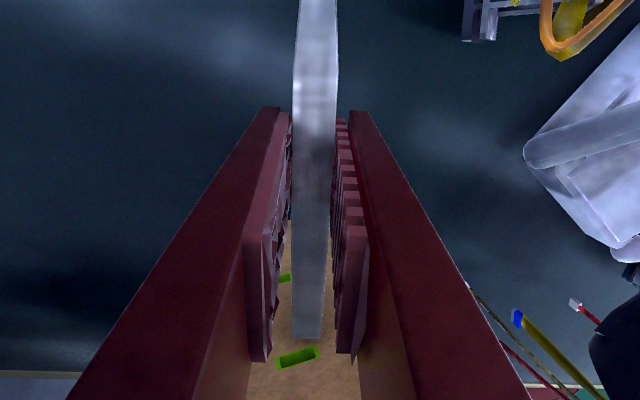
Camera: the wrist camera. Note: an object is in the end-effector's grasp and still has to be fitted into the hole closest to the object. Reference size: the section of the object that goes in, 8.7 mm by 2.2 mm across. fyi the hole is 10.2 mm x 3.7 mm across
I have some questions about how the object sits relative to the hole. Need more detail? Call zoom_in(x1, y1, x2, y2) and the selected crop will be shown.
zoom_in(220, 240, 380, 400)
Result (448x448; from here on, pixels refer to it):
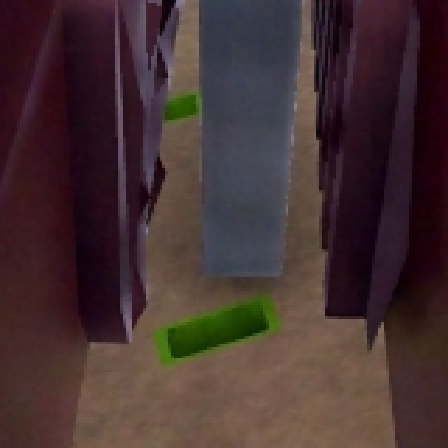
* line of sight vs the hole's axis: 36.8°

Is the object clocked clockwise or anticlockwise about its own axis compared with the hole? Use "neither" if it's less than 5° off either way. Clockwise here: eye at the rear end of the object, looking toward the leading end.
clockwise
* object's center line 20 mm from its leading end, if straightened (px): (217, 130)
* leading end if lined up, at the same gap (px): (215, 320)

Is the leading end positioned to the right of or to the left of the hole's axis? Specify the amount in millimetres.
4 mm right

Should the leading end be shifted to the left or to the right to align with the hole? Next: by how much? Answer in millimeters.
4 mm left
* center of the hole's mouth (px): (217, 329)

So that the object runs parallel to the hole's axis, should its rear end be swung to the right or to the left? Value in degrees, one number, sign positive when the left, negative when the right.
8.1
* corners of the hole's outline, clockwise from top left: (165, 329), (260, 300), (270, 329), (171, 360)
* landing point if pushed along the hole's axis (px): (243, 277)
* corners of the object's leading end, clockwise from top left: (202, 260), (281, 261), (282, 277), (201, 276)

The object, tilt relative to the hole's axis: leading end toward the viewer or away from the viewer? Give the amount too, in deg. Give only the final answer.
2.6° away

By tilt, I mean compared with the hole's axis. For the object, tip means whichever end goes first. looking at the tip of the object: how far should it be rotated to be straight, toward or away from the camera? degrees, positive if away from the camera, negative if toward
-2.6°
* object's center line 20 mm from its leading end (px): (248, 131)
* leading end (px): (242, 268)

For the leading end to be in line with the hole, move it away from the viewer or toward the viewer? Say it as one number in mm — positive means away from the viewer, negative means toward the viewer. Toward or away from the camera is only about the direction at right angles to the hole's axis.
-5
